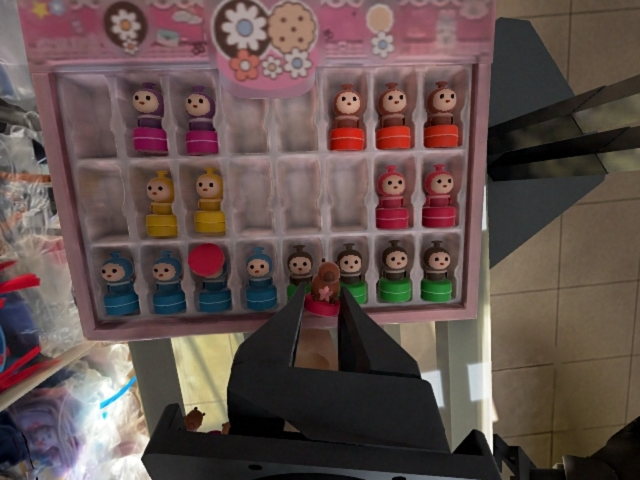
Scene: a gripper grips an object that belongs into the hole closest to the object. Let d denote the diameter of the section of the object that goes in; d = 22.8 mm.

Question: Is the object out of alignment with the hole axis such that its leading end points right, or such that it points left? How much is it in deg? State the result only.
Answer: 4.0° left

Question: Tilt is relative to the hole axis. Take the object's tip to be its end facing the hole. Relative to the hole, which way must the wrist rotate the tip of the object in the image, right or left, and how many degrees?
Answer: Right, 4.0 degrees

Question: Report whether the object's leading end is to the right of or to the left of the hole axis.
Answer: Right

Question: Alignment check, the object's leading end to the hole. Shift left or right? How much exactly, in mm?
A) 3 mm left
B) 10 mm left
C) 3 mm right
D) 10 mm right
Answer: A

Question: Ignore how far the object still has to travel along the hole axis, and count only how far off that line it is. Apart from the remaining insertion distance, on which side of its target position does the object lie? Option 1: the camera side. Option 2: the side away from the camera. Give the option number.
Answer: 2

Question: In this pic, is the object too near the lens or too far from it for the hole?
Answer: Too far
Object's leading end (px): (320, 308)
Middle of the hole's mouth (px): (308, 363)
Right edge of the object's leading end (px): (339, 312)
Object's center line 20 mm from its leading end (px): (327, 277)
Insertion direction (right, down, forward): [-0.12, 0.98, 0.15]
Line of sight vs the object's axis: 67.2°
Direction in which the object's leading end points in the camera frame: [-0.19, 0.97, 0.17]
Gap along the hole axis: 36 mm
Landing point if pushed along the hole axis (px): (313, 361)
